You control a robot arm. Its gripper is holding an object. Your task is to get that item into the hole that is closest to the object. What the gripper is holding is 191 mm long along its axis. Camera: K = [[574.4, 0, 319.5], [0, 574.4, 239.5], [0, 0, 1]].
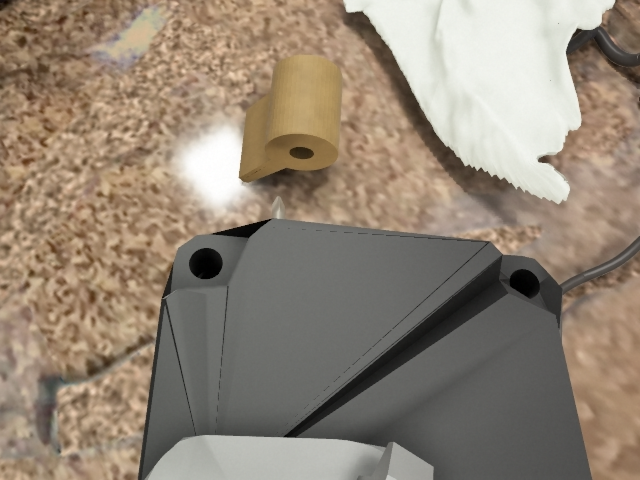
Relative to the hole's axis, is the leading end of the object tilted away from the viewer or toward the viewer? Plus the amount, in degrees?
away, 17.1 degrees

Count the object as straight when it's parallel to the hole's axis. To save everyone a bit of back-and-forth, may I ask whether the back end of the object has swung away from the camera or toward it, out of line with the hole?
Toward

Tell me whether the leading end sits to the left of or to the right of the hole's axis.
left

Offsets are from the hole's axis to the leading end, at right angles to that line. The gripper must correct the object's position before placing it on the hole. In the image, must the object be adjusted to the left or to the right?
To the right

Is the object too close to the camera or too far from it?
Too close

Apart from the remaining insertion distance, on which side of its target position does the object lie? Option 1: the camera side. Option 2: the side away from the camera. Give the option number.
1
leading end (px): [278, 196]
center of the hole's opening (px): [301, 153]
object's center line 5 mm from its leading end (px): [278, 206]
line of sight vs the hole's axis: 60.5 degrees
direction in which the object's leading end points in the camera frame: [-0.03, -0.79, 0.61]
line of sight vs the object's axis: 47.9 degrees
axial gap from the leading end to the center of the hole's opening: 24 mm
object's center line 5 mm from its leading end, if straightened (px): [277, 208]
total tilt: 17.4 degrees
